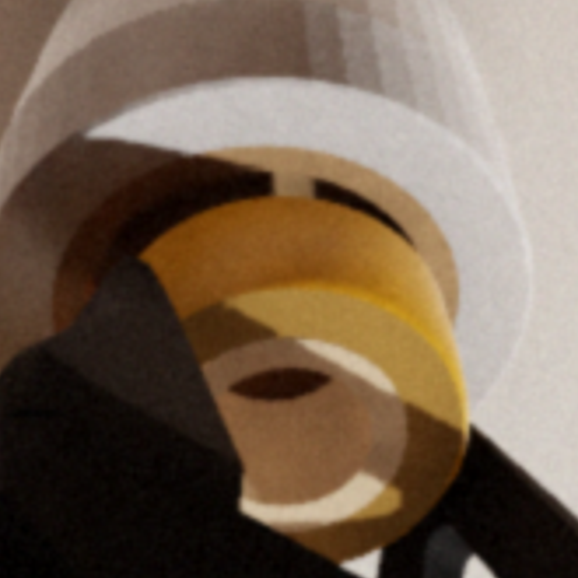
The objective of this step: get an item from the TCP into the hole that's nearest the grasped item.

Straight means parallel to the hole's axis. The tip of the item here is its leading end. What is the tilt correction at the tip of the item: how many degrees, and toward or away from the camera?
7° toward the camera
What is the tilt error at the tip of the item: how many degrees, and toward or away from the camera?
7° away from the camera
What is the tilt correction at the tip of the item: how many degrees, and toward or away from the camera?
7° toward the camera
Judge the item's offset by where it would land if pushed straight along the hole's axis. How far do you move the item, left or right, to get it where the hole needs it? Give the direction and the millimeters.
2 mm left
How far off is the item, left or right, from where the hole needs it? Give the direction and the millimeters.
2 mm right
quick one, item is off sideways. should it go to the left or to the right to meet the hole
to the left
